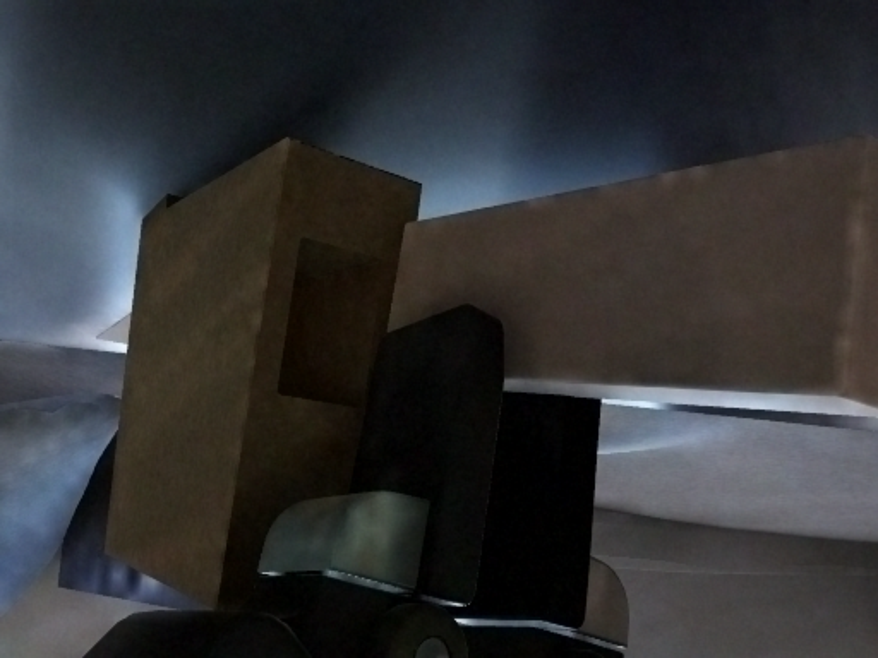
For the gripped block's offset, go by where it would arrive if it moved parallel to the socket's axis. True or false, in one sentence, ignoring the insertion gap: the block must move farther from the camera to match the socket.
False, it must not move farther from the camera.
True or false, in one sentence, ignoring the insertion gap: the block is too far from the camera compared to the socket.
True, it is too far from the camera.
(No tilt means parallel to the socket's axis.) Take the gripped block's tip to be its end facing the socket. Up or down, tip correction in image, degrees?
Down 3.8°
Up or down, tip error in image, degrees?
Up 3.8°
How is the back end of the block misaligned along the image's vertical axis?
Tilted down
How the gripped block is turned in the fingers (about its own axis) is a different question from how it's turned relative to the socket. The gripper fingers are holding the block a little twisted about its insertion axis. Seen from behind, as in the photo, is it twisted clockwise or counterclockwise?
Counterclockwise
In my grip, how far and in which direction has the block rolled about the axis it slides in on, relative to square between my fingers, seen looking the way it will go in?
10.0° counterclockwise
